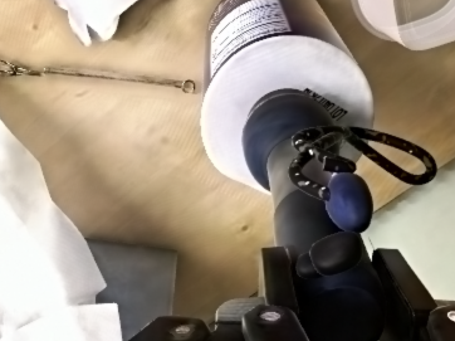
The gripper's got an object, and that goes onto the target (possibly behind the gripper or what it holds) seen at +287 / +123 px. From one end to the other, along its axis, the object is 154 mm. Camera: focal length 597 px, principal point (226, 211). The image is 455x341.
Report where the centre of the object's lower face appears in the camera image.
(285, 127)

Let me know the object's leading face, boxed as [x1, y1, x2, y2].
[245, 87, 326, 165]

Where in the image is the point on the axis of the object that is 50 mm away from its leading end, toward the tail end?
(296, 167)

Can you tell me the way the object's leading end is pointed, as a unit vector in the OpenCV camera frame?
[0.00, -0.45, 0.89]

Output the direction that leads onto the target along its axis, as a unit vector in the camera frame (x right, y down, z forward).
[-0.03, -0.53, 0.85]

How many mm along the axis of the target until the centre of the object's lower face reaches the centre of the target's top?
6.0 mm

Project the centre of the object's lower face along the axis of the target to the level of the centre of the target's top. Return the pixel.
(284, 122)

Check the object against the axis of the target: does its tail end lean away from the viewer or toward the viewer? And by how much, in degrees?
toward, 5°

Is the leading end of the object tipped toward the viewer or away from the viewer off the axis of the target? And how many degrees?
away, 5°

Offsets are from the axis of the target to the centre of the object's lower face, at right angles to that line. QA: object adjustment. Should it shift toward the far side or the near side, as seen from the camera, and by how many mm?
Far side, 1.0 mm

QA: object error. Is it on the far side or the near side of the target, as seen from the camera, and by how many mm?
Near side, 1.0 mm

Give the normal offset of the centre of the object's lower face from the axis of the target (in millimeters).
1.8 mm
